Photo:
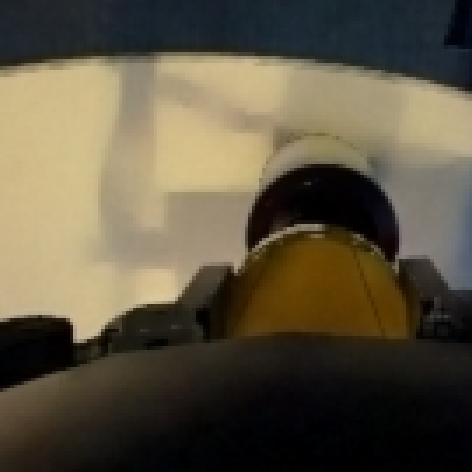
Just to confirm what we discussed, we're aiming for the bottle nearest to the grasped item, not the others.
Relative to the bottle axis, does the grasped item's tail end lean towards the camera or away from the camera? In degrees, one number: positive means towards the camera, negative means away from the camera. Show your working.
If it were straight, the grasped item would be seen about 22° from end-on
It's seen about 17° from end-on
Its tail end leans 22 - 17 = 5° towards the camera, so its leading end points away from the camera
=> 5

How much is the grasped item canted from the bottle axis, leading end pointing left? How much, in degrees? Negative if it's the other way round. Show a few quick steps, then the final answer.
Leading end at (315, 308)
10 mm back along its center line: (316, 321)
If it were straight, that would be at (316, 325)
The difference has a component of 0.0 px right
At about 4.61 px/mm, that's 0.0 / 4.61 = 0.0 mm
Its tail end leans asin(0.0 / 10) = 0° that way
=> 0

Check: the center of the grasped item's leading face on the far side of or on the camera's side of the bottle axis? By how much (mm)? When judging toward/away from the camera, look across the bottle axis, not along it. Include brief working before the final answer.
Leading end at (315, 308), bottle at (326, 266)
Gap along the axis ≈ 36.3 mm
Pushed straight on, it lands at (312, 260)
Its miss has a component of 7.1 px towards the camera
Scale that way ≈ 3.36 px/mm
Offset = 7.1 / 3.36 = 2.1 mm
=> 2.1 mm to the camera's side

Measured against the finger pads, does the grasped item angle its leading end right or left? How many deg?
1° left

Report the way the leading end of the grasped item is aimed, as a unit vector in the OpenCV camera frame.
[-0.06, -0.16, 0.99]

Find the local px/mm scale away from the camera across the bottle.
3.3

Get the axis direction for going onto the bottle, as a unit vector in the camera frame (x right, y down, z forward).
[-0.06, -0.24, 0.97]

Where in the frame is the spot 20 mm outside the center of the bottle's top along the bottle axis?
(328, 291)
